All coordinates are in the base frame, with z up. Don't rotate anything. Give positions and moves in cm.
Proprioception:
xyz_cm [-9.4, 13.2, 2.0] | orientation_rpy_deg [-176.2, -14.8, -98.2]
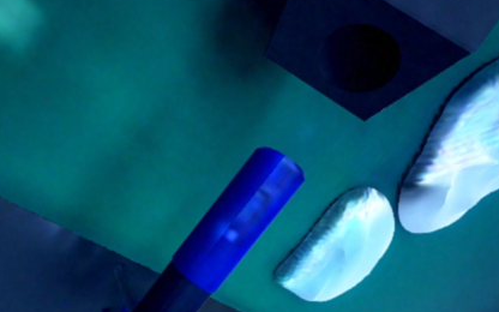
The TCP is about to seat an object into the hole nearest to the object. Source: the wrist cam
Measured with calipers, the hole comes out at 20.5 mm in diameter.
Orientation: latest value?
[-176.2, -14.8, -98.2]
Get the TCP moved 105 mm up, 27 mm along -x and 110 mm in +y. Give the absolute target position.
[-12.1, 24.2, 12.5]
